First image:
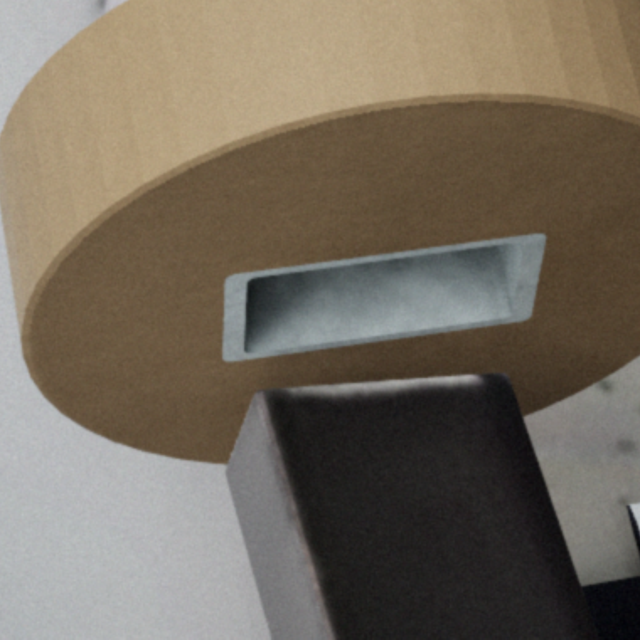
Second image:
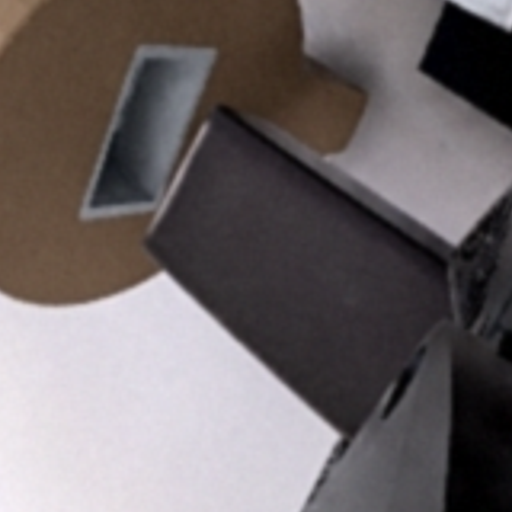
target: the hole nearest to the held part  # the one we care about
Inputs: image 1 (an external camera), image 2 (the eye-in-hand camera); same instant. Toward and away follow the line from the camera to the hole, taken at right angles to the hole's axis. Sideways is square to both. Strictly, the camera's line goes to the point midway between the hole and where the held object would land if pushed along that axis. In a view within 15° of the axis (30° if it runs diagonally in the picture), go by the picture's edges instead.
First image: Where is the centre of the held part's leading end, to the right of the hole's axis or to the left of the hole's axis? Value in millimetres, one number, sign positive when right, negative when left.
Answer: -6
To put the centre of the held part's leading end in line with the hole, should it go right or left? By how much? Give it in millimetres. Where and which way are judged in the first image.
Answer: 6 mm right
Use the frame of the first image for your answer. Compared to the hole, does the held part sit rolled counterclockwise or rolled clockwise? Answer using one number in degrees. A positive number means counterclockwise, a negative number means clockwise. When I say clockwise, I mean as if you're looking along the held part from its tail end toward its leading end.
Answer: -13
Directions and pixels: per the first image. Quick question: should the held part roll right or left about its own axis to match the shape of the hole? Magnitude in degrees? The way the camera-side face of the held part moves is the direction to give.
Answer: 13° left
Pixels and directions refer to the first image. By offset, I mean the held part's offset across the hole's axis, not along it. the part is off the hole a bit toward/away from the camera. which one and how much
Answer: away, 8 mm
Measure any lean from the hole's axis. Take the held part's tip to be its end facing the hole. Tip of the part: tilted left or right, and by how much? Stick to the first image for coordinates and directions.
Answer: Left by 5°
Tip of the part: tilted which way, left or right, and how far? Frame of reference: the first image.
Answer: 5° to the left
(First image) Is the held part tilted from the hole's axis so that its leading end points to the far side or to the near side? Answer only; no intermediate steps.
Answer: Far side
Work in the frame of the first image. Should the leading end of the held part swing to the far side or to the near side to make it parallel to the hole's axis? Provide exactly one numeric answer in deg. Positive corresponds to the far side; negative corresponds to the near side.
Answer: -5
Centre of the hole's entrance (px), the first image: x=382, y=298
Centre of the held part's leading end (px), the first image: x=365, y=419
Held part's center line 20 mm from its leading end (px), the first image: x=399, y=528
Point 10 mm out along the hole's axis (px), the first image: x=394, y=355
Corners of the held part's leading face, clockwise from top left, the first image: x=253, y=386, x=509, y=368, x=470, y=451, x=221, y=471
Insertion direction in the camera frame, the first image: [-0.20, -0.85, 0.49]
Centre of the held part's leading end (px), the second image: x=204, y=182
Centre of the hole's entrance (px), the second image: x=147, y=134
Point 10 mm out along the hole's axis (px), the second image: x=172, y=155
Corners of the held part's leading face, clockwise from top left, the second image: x=213, y=100, x=270, y=120, x=197, y=256, x=136, y=246
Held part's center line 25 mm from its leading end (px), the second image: x=268, y=234
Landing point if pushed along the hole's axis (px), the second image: x=166, y=150
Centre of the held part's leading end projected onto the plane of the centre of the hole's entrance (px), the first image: x=346, y=330
